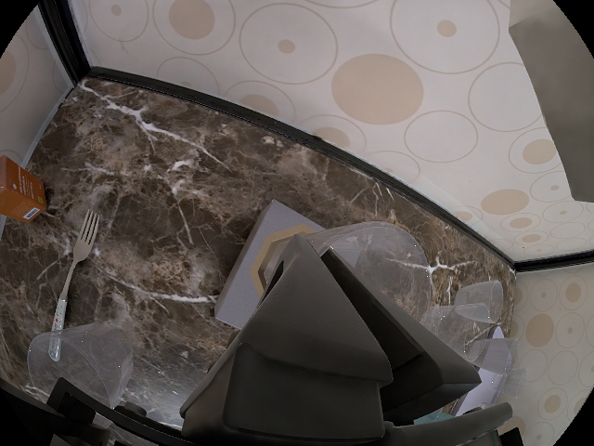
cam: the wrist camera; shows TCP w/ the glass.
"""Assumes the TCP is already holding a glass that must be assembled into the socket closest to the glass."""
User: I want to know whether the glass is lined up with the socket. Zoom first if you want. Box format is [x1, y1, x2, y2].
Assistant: [190, 180, 370, 360]
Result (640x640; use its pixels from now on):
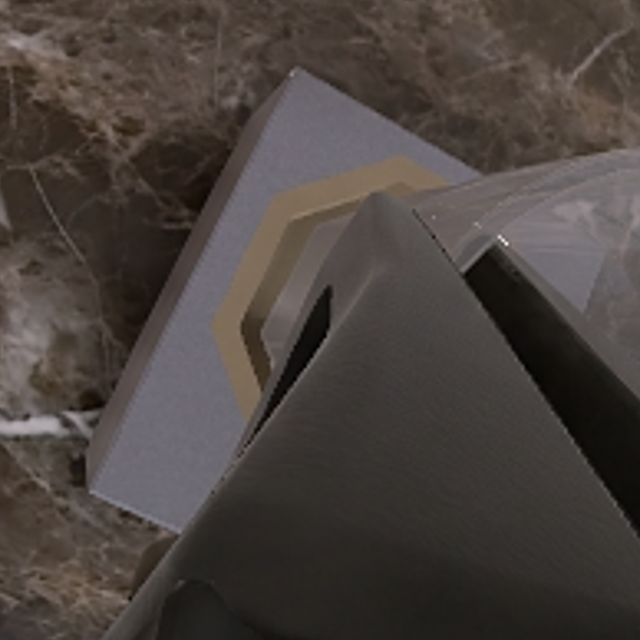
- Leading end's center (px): (406, 338)
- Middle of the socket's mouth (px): (394, 335)
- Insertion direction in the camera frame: [-0.35, 0.19, 0.92]
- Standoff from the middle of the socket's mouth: 0.88 cm
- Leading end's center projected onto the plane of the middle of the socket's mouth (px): (392, 337)
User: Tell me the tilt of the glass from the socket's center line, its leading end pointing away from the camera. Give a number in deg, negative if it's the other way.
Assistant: +1
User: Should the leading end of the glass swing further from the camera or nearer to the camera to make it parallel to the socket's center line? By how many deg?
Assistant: 1° nearer
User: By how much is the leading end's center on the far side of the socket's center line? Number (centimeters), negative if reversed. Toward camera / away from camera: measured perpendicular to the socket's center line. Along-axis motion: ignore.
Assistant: -0.04
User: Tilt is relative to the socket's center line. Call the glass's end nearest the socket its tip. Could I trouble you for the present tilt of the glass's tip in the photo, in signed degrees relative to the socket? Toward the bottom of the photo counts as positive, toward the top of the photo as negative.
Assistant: -11°
